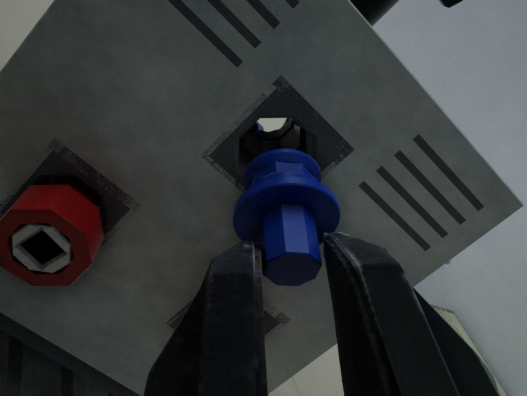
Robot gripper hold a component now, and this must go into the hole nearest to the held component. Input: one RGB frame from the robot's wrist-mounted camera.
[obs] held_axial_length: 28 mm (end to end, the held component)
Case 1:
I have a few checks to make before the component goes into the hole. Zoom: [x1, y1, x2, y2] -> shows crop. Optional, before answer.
[150, 90, 400, 340]
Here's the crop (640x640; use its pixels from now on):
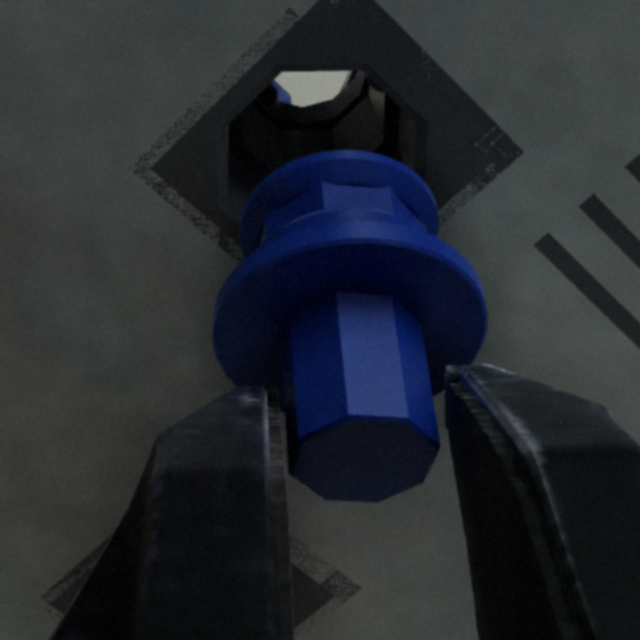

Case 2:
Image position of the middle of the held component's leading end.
[336, 210]

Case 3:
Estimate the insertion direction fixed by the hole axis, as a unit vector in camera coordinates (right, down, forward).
[-0.04, -0.46, 0.89]

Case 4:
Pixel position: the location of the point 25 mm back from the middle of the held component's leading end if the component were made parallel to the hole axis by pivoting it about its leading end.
[361, 351]

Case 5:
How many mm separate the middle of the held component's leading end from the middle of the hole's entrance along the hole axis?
11 mm

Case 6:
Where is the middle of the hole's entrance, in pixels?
[321, 163]

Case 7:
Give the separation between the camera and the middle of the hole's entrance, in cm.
12.6 cm

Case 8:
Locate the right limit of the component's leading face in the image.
[429, 197]

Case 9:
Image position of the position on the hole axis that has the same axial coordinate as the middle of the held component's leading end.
[328, 208]

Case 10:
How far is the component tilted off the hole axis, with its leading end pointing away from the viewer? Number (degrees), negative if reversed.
-19

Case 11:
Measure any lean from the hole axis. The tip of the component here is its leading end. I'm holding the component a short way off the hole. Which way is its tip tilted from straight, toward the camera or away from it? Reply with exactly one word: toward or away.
toward

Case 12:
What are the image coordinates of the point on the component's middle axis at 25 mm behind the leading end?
[360, 431]

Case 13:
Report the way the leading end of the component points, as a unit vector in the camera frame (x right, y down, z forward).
[-0.05, -0.72, 0.69]

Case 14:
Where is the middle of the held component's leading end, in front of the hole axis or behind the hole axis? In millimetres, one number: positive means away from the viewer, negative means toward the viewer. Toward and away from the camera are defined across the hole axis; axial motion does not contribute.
0
